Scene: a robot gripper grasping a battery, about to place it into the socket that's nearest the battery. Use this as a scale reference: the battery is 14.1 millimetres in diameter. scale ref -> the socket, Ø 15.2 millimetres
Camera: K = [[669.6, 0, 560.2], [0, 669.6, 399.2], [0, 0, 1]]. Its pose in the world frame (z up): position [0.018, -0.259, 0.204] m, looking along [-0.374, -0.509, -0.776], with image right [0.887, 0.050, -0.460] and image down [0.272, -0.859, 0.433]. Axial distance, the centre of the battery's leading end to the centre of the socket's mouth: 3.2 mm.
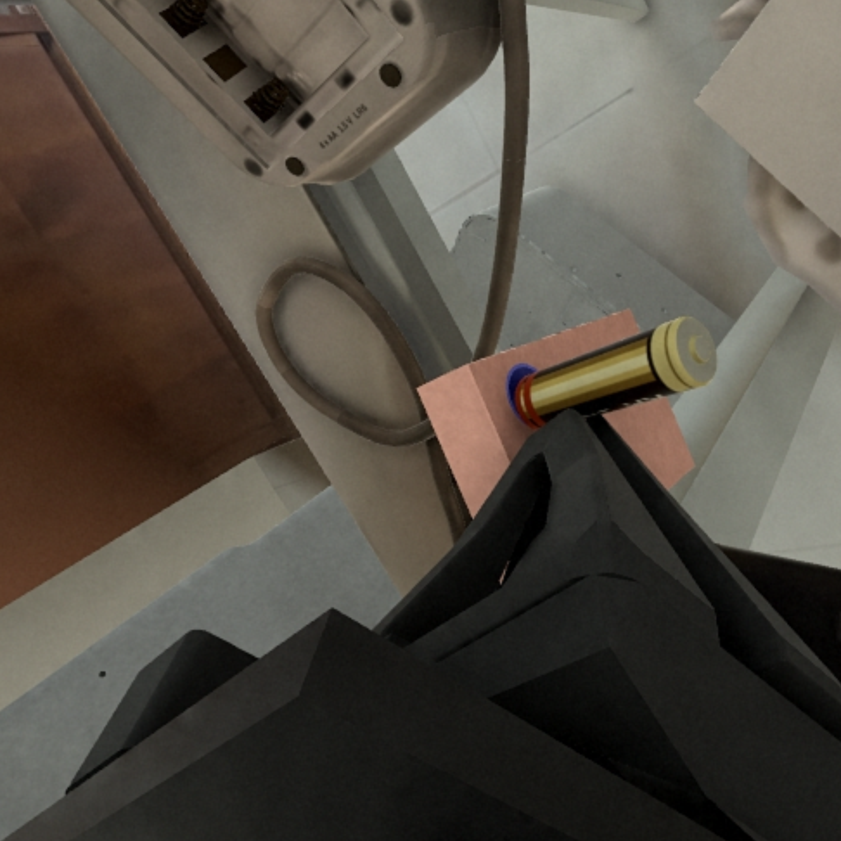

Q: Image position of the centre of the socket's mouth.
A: [530, 395]
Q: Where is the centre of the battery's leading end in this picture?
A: [535, 403]
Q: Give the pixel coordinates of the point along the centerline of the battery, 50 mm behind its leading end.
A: [702, 348]
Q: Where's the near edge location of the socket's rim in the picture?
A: [512, 402]
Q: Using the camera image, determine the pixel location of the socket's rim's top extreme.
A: [519, 367]
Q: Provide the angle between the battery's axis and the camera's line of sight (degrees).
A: 43 deg
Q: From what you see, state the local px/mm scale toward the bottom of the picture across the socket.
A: 4.0
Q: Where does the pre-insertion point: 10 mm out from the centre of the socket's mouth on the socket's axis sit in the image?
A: [560, 383]
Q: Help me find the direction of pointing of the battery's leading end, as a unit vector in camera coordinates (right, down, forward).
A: [-0.67, 0.22, 0.71]
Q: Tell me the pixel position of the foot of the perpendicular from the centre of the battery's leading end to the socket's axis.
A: [539, 391]
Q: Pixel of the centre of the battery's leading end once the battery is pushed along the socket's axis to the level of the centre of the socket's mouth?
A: [526, 406]
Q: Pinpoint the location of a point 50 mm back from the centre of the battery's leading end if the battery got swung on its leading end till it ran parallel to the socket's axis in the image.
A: [715, 332]
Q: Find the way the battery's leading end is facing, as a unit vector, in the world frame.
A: [-0.80, -0.58, -0.15]
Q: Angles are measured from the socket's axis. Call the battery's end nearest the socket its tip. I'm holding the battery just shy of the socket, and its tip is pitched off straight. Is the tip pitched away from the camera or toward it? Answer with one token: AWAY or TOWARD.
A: AWAY
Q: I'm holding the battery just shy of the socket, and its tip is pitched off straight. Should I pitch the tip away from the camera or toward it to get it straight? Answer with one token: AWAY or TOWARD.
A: TOWARD
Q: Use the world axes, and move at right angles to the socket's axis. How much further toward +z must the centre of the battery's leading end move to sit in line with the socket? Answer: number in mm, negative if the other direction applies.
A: -3.6
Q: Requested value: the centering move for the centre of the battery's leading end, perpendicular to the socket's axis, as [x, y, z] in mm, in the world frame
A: [-0.8, 1.2, -3.6]
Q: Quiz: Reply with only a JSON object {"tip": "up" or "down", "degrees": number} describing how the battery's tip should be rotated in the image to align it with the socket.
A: {"tip": "down", "degrees": 2}
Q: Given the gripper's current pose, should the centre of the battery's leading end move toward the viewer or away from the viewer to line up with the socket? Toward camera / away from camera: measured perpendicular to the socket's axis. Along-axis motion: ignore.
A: away
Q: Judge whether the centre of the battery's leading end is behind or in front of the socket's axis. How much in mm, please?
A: in front, 3.2 mm
